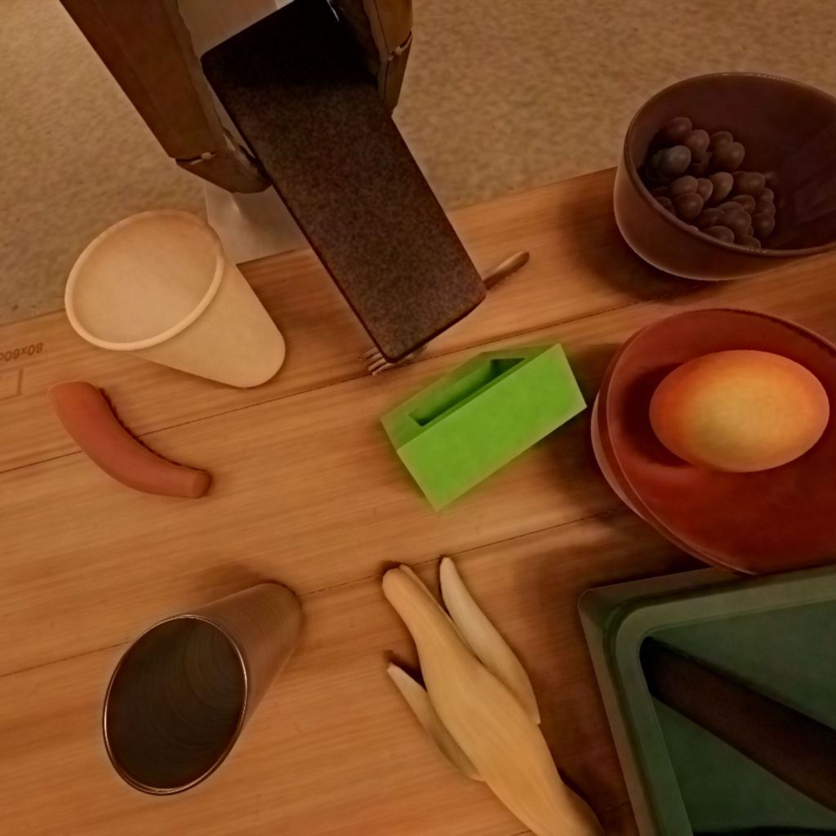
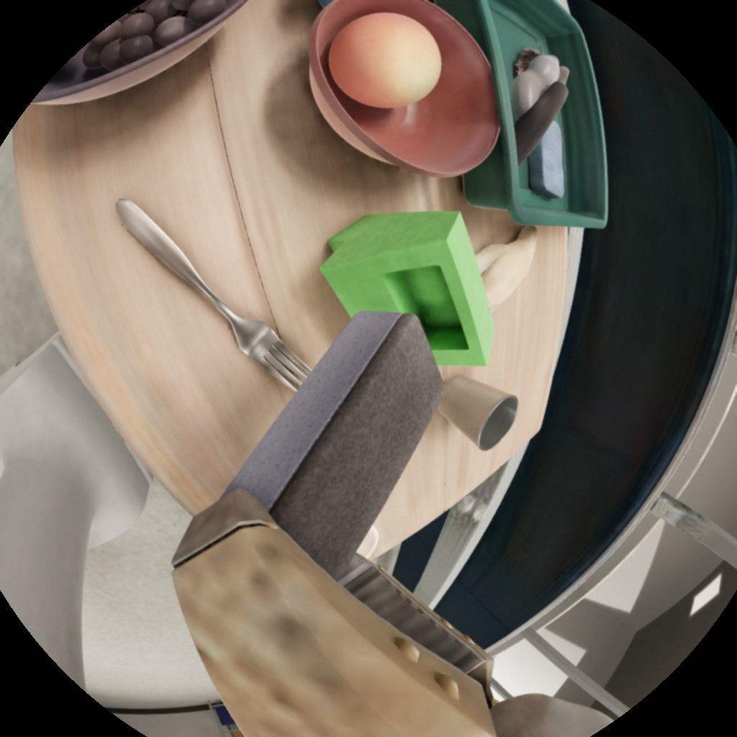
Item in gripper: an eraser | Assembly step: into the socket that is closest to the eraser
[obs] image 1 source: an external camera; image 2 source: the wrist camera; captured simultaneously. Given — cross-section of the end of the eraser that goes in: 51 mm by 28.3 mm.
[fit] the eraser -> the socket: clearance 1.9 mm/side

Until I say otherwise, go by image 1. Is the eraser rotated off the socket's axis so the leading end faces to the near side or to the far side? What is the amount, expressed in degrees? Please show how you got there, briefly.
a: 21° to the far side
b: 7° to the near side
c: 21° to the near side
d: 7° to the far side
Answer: If it were straight, the eraser would be seen about 87° from end-on
It's seen about 94° from end-on
Its tail end leans 94 - 87 = 7° to the far side, so its leading end points to the near side
So: b
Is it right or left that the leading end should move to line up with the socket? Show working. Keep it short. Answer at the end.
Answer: Leading end at [435, 336], socket at [461, 388]
Gap along the axis ≈ 27.5 mm
Pushed straight in, it lands at [463, 387]
Its miss has a component of 2.5 px right
Scale that way ≈ 2.11 px/mm
Offset = 2.5 / 2.11 = 1.2 mm
So: left
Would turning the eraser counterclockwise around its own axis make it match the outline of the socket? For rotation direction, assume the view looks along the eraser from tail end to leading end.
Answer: yes
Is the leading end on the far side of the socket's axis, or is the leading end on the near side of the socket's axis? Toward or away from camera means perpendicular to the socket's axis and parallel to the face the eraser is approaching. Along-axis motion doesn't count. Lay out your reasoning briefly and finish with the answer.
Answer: Image 1: leading end at [435, 336], socket at [461, 388]
Image 2: leading end at [407, 349], socket at [427, 313]
Let g be the gap along the axis, d the offset away from image 1's camera, and s the offset to the right in image 1
s ≈ 1.2 mm
In image 1 it looks 26.9 mm out along the axis: 0.97 g + 0.25 d = 26.9
In image 2 it looks -1.8 mm across the axis (right is positive): -0.94 d - 0.35 s = -1.8
Solving: g = 27.4 mm, d = 1.5 mm
So: far side
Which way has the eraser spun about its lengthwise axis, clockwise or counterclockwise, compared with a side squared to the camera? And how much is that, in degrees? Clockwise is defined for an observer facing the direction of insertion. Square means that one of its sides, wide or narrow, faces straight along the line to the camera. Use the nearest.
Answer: 13° counterclockwise
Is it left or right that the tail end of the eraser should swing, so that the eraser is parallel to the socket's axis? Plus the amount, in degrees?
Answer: 2° right
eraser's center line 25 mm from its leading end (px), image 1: [405, 287]
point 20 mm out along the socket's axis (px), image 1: [441, 352]
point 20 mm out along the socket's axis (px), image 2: [415, 340]
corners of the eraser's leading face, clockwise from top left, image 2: [363, 308], [419, 311], [446, 386], [399, 376]
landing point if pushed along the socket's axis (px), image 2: [424, 311]
